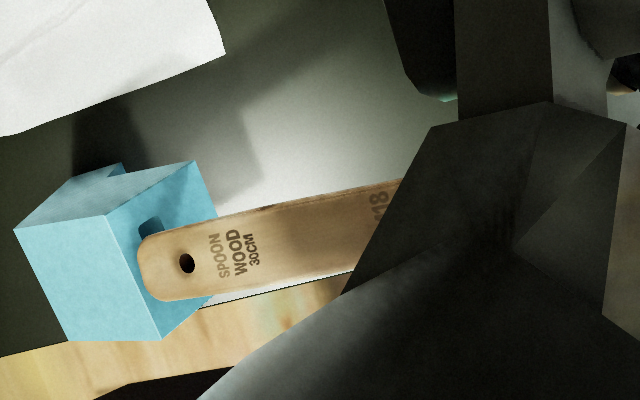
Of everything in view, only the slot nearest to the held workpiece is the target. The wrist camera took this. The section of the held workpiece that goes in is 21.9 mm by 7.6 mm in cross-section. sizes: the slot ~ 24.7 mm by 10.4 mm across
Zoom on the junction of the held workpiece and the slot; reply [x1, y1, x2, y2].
[60, 110, 350, 400]
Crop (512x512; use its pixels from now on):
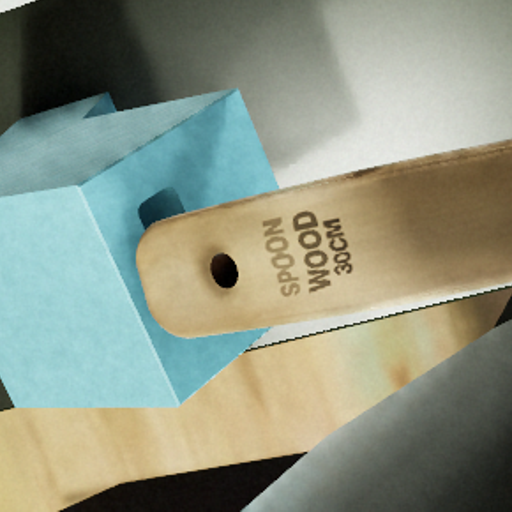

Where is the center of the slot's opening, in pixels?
(180, 254)

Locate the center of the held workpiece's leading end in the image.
(152, 282)

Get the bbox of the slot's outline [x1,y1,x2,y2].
[134, 182, 223, 326]

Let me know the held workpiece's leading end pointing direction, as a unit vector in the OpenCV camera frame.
[-0.81, 0.19, 0.56]

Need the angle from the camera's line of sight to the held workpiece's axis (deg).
42°

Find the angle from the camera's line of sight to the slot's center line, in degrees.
41°

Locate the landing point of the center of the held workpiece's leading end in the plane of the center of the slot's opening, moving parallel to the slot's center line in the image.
(145, 283)

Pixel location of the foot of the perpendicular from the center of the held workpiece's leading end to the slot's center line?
(187, 253)

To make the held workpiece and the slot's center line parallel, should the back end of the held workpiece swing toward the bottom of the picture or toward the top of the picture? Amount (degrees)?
down, 5°

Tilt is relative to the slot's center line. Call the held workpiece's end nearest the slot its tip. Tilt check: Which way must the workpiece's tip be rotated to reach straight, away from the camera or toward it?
The tip must be rotated 2° away from the camera.

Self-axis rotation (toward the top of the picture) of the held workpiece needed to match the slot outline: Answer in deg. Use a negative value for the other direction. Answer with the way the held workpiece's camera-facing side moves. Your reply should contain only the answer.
-14

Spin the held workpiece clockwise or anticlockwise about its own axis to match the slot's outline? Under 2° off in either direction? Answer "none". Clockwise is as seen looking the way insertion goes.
anticlockwise

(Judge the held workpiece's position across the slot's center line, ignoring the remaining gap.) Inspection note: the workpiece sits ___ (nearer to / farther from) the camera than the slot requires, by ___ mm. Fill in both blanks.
Nearer to, 8.8 mm

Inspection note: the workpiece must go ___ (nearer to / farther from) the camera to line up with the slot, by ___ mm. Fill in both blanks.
Farther from, 8.8 mm
